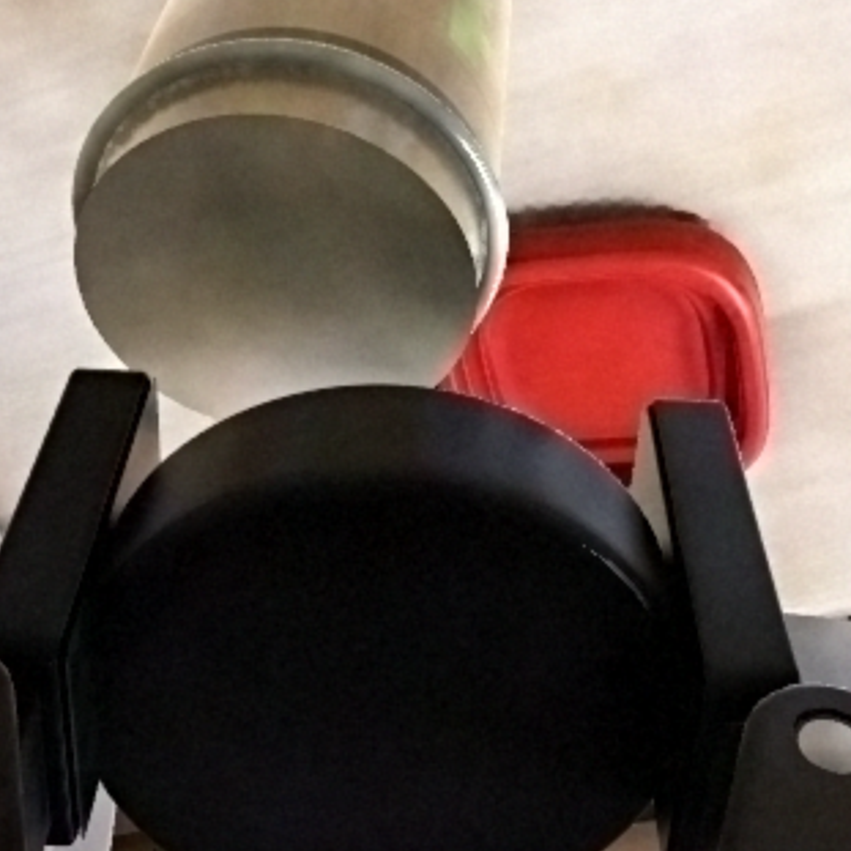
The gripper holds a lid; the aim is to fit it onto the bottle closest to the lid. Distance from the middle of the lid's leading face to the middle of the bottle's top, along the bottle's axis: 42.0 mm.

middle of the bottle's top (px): x=275, y=286
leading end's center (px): x=385, y=618
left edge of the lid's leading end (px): x=99, y=575
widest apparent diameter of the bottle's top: 408 px
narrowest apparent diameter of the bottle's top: 312 px
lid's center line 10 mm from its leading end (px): x=380, y=706
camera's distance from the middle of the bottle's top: 16.3 cm
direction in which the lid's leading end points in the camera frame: [0.00, -0.45, 0.89]
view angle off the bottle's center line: 40°
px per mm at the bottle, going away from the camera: 7.0
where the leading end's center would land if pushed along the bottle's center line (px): x=424, y=312
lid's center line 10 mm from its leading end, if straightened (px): x=372, y=717

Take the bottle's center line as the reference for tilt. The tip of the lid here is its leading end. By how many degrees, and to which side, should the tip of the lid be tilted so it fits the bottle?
2° to the right

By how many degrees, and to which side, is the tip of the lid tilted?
2° to the left

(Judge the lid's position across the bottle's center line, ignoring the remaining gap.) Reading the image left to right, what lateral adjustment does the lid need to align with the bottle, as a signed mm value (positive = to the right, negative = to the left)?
-17 mm

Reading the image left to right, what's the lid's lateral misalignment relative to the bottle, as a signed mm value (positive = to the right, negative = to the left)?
+17 mm

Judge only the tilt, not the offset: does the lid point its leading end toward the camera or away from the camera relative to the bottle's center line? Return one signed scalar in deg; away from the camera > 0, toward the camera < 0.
9
